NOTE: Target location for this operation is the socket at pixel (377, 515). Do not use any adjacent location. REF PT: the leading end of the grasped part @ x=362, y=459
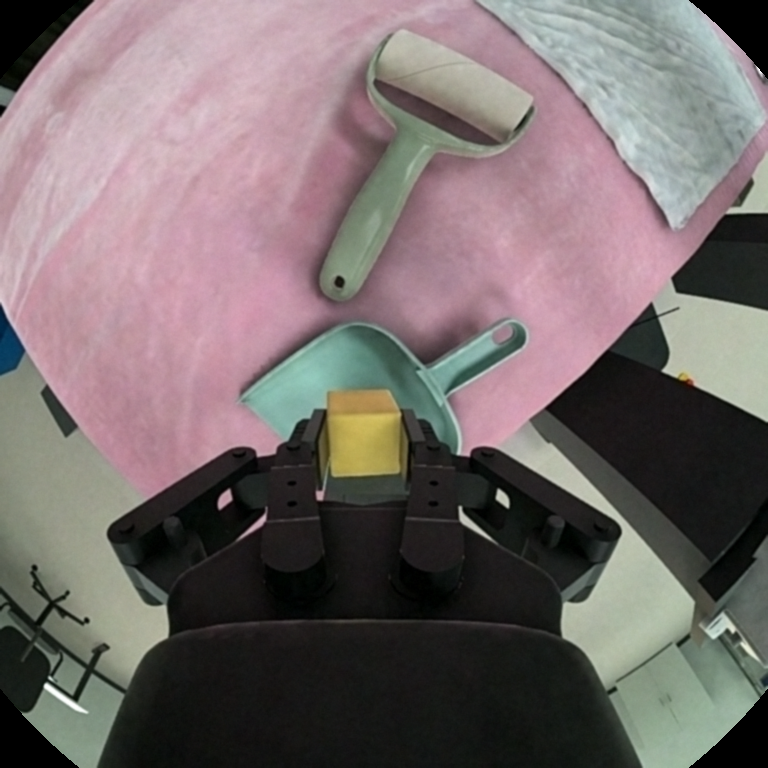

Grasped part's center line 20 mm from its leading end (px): x=362, y=422
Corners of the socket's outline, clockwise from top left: x=343, y=493, x=409, y=493, x=418, y=539, x=339, y=540
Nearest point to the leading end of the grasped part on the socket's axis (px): x=378, y=482
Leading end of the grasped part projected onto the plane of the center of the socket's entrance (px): x=362, y=490

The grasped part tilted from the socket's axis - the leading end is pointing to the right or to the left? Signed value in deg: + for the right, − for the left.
0

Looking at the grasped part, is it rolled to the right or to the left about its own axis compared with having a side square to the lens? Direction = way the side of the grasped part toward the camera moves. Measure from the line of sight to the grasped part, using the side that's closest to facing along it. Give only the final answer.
Right

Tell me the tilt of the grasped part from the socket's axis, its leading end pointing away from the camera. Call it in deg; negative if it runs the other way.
0

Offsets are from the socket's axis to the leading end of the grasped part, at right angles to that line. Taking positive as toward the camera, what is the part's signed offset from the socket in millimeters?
-21 mm

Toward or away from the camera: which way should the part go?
Toward the camera

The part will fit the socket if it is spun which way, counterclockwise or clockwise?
clockwise

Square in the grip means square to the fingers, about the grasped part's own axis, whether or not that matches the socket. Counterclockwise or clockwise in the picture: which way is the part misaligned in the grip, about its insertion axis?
counterclockwise

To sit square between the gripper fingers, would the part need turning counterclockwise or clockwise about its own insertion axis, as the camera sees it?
Clockwise
